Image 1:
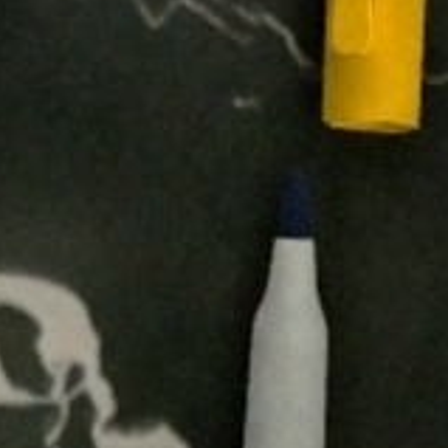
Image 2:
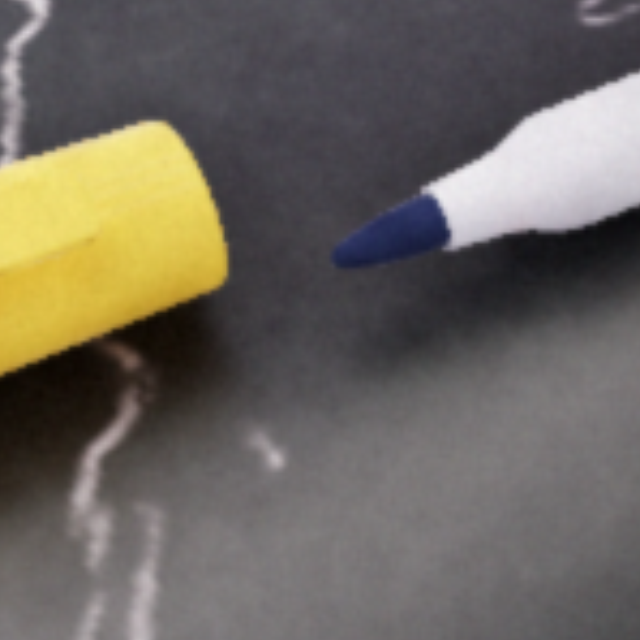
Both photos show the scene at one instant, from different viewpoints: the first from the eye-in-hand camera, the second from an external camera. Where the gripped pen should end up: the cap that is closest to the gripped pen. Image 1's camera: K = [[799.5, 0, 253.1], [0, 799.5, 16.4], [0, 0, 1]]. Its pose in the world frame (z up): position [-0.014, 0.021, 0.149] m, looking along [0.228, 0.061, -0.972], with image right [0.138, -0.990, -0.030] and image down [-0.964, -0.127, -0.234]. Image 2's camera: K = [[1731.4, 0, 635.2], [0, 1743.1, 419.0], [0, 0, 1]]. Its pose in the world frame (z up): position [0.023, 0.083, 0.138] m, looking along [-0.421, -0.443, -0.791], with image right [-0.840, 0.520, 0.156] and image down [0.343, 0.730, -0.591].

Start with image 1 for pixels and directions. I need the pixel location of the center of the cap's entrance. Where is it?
(369, 126)
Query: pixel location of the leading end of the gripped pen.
(297, 171)
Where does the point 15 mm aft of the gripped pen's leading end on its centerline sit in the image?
(290, 309)
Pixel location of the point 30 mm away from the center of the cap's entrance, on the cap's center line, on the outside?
(357, 407)
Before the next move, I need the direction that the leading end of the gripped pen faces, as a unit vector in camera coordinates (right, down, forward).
[0.06, -0.97, 0.22]
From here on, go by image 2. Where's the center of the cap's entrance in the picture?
(187, 204)
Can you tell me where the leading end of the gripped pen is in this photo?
(332, 261)
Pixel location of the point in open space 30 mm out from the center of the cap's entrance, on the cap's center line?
(583, 62)
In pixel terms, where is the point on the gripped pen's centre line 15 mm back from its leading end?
(532, 181)
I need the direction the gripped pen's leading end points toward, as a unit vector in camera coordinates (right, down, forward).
[-0.80, 0.39, -0.46]
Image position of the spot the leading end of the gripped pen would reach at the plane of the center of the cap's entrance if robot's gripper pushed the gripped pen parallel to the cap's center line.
(248, 293)
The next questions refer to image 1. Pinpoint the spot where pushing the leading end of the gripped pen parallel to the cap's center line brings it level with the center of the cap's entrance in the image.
(301, 121)
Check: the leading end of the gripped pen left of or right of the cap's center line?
left
